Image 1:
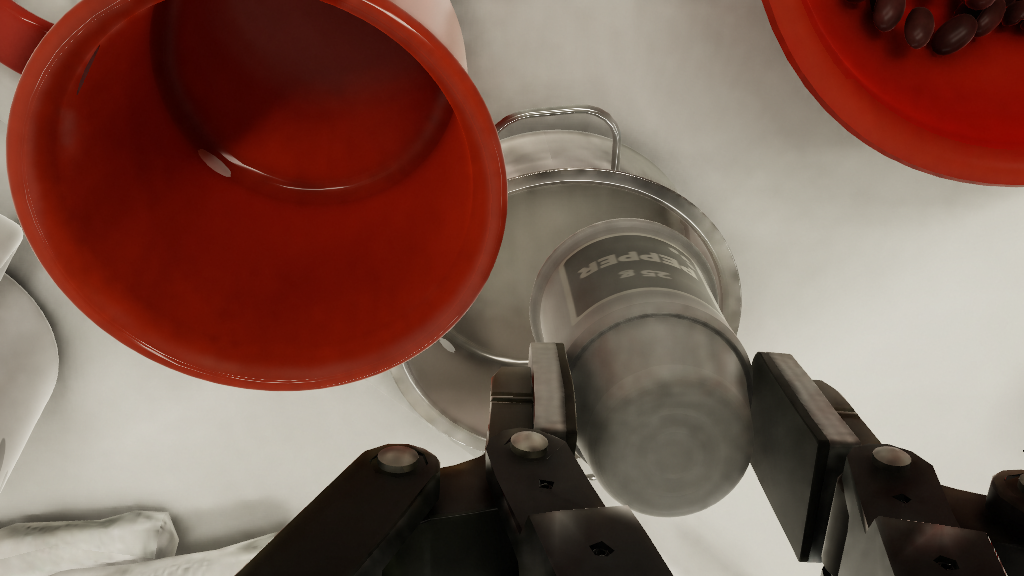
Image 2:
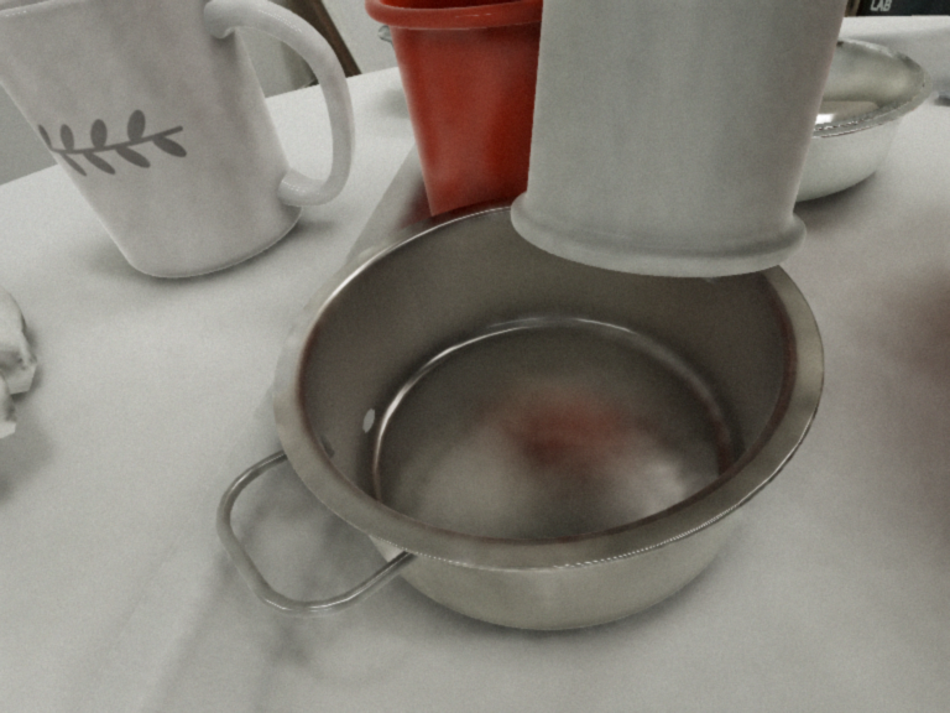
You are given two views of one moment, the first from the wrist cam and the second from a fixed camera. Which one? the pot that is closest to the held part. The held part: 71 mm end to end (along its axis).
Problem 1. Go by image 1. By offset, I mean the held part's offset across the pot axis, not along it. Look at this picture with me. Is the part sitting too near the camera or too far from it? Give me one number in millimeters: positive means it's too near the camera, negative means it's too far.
+14.6 mm
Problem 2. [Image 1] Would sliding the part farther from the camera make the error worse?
No
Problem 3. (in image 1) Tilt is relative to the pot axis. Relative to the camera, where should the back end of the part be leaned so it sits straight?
Away from the camera
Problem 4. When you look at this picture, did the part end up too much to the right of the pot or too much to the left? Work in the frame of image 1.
right
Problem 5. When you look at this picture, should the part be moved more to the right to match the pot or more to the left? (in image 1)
left
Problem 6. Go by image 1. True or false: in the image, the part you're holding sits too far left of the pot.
False
